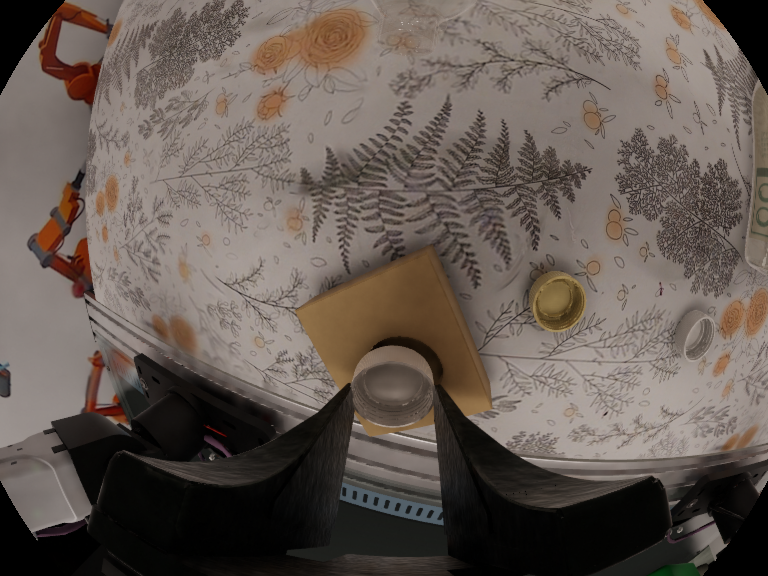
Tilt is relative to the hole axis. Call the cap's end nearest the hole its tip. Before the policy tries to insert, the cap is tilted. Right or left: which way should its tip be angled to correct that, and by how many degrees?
Right, 10.7 degrees
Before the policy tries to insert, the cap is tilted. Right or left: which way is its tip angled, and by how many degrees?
Left, 10.7 degrees
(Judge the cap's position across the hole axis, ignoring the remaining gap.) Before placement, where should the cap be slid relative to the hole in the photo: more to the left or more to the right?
It should be slid more to the right.
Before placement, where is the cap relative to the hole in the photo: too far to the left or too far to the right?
It's too far to the left.
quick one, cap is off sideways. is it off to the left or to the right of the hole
to the left
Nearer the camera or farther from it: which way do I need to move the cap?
Nearer the camera.
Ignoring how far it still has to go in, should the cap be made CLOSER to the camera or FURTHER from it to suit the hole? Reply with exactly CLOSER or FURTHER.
CLOSER
